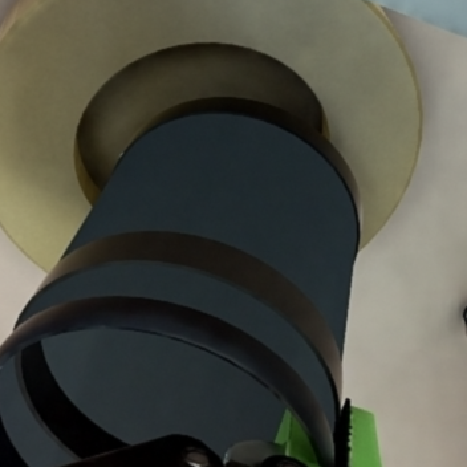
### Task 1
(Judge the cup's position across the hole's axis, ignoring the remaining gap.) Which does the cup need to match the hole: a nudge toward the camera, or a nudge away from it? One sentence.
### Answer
It needs a nudge toward the camera.
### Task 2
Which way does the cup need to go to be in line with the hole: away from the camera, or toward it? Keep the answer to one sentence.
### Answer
It needs to go toward the camera.
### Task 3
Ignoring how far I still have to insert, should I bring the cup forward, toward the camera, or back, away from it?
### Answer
I should bring it forward.
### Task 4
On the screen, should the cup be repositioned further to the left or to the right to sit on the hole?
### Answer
It should be repositioned further to the left.
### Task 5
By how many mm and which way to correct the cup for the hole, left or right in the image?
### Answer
8.0 mm left
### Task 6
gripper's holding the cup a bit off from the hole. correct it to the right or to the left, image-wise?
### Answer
to the left
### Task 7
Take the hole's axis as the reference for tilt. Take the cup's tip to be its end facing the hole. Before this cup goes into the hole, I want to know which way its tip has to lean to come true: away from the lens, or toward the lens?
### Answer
Toward the lens
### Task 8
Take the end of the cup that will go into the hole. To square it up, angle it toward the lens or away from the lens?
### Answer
Toward the lens
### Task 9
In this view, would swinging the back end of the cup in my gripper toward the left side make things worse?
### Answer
Yes
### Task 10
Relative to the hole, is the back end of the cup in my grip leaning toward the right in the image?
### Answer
No
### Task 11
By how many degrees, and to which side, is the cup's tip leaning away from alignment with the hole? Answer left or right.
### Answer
17 degrees, right
